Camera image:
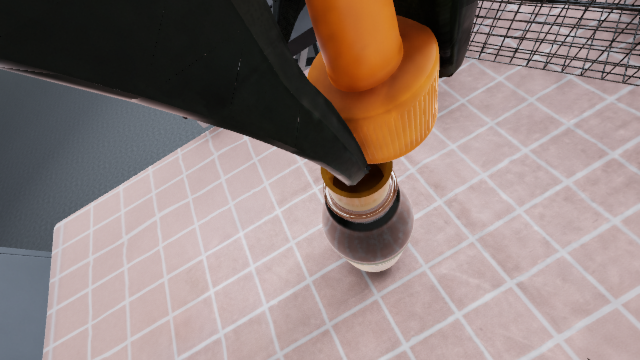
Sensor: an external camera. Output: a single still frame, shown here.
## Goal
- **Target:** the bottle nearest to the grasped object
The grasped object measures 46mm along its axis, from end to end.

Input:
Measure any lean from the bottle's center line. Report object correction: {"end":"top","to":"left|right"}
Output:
{"end":"top","to":"right"}
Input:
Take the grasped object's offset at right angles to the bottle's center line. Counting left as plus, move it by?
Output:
8.8 mm
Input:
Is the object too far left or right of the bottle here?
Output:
right
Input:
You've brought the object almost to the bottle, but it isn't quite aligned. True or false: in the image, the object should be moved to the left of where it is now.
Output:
True
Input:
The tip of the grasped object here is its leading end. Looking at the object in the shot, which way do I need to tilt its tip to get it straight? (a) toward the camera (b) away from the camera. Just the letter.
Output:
a
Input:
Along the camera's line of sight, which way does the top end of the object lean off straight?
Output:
Toward the camera
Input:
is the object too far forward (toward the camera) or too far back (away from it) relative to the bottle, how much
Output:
too far back, 6.5 mm
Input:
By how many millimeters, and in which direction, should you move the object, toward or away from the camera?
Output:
6.5 mm toward the camera
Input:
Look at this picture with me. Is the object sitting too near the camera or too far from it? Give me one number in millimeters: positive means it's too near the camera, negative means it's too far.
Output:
-6.5 mm
